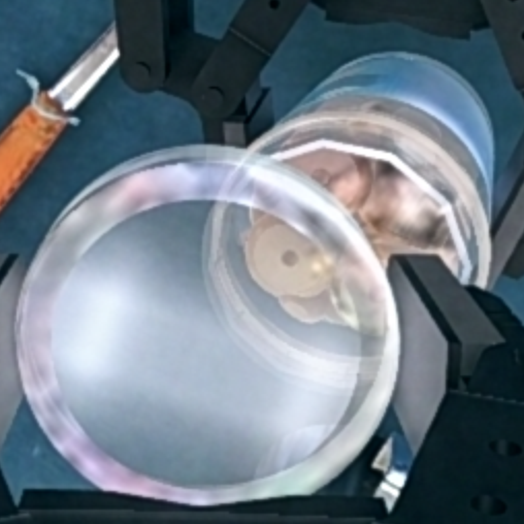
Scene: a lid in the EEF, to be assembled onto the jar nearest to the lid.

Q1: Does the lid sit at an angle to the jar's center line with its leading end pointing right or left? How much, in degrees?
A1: left, 15°

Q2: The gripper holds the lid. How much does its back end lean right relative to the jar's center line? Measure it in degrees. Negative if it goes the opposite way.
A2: 15

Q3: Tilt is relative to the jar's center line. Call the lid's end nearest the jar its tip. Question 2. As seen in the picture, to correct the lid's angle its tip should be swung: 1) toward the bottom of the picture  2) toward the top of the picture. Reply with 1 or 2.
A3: 2

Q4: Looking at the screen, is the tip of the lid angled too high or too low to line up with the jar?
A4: Too low

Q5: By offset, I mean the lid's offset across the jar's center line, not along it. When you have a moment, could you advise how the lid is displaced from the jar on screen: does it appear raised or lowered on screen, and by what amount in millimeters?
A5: Raised, 3.4 mm

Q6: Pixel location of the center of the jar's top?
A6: (329, 268)

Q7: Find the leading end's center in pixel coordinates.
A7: (204, 321)

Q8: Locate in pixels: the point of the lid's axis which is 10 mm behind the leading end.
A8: (203, 346)

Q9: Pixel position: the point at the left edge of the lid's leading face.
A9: (26, 313)

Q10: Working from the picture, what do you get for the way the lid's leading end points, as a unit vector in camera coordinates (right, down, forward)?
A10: [0.10, -0.20, 0.97]

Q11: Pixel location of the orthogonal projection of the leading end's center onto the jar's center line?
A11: (286, 354)

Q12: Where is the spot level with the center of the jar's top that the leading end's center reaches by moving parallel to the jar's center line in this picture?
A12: (262, 243)

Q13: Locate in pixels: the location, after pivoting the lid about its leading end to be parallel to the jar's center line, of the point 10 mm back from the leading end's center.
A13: (185, 346)
